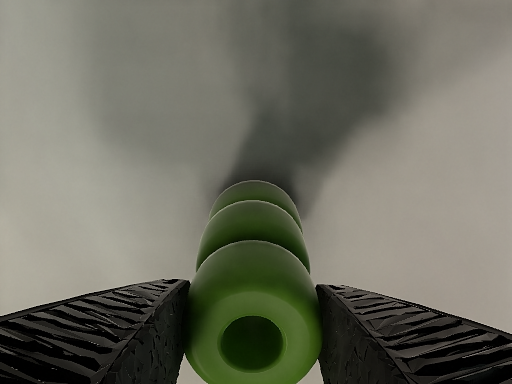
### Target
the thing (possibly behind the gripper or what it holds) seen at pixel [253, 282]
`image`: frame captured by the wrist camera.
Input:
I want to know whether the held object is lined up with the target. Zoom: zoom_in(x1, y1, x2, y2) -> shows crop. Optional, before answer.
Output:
zoom_in(170, 184, 370, 384)
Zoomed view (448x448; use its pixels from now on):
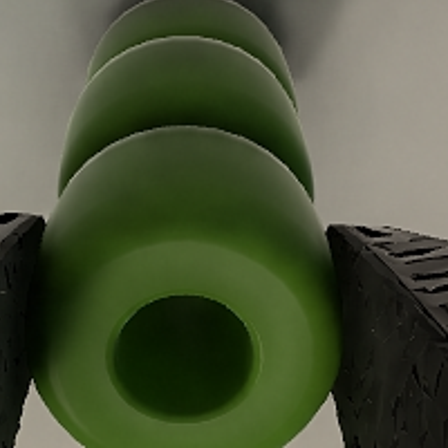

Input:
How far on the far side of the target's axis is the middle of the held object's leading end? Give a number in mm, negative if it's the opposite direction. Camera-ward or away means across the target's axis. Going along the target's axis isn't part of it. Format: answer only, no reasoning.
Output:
0.6

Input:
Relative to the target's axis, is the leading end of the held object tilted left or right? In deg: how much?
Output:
right, 1 degree

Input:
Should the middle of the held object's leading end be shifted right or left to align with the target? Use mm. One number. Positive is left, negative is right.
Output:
-0.4

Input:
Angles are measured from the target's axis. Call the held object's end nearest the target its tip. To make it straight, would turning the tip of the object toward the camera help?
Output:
Yes
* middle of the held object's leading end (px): (184,240)
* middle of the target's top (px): (187,221)
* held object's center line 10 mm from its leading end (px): (184,296)
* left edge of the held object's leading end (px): (53,245)
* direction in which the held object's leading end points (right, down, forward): [-0.01, -0.30, 0.95]
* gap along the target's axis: 2.6 mm
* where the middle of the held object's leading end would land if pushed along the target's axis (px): (183,226)
